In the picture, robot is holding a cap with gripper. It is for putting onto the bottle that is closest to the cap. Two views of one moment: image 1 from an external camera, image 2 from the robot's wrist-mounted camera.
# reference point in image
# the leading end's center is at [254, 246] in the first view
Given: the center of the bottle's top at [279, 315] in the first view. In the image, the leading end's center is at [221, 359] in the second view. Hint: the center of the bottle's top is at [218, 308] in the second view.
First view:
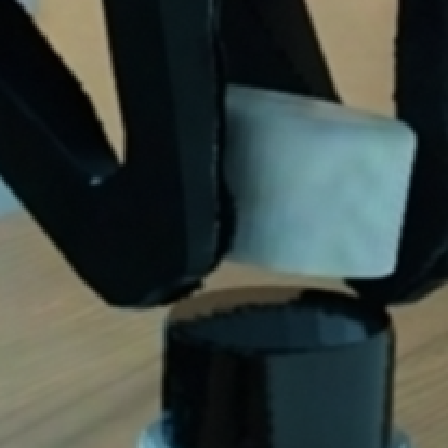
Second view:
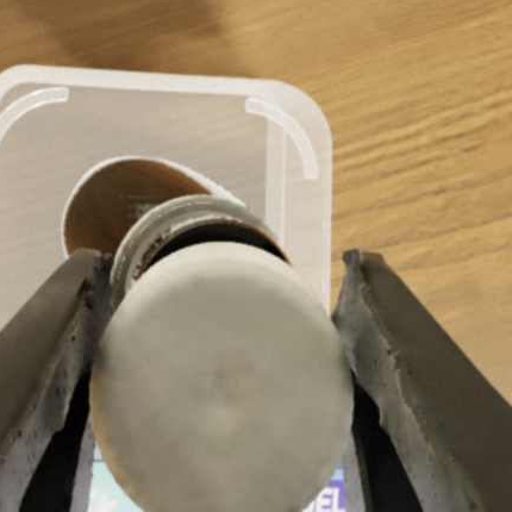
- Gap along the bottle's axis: 6.4 mm
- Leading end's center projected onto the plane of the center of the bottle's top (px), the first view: [252, 303]
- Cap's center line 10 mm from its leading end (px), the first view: [270, 154]
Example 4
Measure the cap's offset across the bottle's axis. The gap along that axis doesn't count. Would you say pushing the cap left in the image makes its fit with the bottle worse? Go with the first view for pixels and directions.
Yes
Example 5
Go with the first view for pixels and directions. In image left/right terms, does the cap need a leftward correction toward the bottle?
No
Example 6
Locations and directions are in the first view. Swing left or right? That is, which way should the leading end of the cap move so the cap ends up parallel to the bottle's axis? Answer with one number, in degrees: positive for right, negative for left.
8.5
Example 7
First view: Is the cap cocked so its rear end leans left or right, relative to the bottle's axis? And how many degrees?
Right, 8.5 degrees
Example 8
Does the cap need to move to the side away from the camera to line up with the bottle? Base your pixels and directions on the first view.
No
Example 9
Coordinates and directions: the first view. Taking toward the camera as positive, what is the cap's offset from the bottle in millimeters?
-4.2 mm
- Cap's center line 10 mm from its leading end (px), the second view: [221, 383]
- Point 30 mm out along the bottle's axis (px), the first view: [287, 34]
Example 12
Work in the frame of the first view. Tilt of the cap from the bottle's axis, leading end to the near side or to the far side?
Near side
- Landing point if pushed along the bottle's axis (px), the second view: [213, 346]
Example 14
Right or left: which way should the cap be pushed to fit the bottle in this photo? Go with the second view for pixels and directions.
It should be pushed to the right.
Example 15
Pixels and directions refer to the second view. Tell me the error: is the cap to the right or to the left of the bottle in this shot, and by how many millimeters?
To the left, 0.6 millimeters
